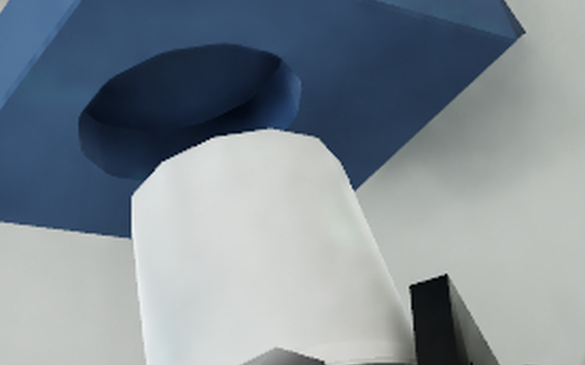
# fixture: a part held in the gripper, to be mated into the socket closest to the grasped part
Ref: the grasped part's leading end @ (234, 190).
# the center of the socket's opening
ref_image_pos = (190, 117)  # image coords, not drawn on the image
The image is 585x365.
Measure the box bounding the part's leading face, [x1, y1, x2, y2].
[130, 125, 338, 247]
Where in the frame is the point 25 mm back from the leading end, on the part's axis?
(270, 320)
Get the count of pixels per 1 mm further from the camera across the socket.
3.3
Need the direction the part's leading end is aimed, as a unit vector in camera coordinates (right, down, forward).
[-0.23, -0.77, 0.59]
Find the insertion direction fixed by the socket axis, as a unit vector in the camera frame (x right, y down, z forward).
[-0.23, -0.77, 0.60]
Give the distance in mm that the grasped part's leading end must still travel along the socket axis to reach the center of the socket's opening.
12.7 mm
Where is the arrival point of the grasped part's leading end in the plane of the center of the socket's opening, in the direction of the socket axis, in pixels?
(218, 130)
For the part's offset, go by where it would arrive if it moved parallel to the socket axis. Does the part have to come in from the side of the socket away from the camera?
Yes
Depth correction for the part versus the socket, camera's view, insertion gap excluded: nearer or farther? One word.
nearer
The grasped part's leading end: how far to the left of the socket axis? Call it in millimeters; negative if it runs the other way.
-4.1
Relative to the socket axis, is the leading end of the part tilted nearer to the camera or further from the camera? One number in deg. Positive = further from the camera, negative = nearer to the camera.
0
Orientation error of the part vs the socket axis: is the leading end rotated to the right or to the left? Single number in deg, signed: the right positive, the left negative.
0
